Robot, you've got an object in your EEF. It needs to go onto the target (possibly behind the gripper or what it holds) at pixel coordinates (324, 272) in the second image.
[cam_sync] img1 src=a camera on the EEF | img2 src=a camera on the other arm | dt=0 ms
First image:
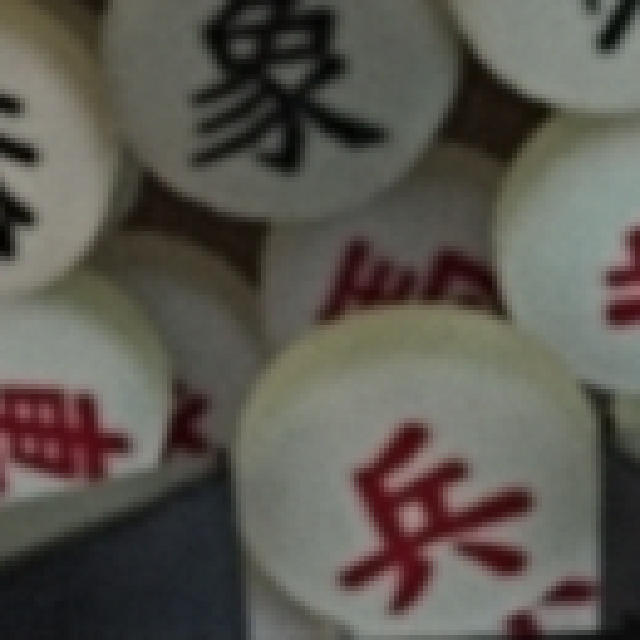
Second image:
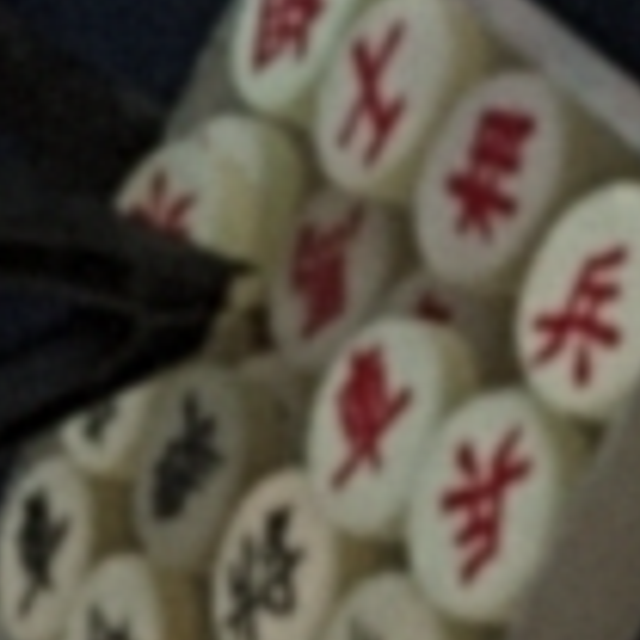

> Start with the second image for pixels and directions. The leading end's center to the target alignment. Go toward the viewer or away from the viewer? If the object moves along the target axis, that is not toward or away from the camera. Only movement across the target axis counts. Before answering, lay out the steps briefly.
The second image: leading end at [200, 257], target at [324, 272]
The first image: leading end at [418, 437], target at [412, 315]
Let g be the gap along the axis, d the offset away from the second image's camera, and s the offset downward in the second image
s ≈ 2.1 mm
In the second image it looks 17.5 mm out along the axis: 0.79 g + 0.61 d = 17.5
In the first image it looks 9.3 mm out along the axis: 0.55 g - 0.48 d - 0.68 s = 9.3
Solving: g = 20.9 mm, d = 1.6 mm
Answer: Toward
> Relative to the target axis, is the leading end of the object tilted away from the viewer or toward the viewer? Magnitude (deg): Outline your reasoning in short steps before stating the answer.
If it were straight, the object would be seen about 55° from end-on
It's seen about 54° from end-on
Its rear end leans 55 - 54 = 1° toward the viewer, so its leading end points away from the viewer
Answer: Away, 1°
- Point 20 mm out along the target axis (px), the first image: [416, 458]
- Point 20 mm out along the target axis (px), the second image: [217, 244]
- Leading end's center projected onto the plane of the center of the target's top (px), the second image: [313, 285]
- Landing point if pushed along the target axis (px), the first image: [415, 288]
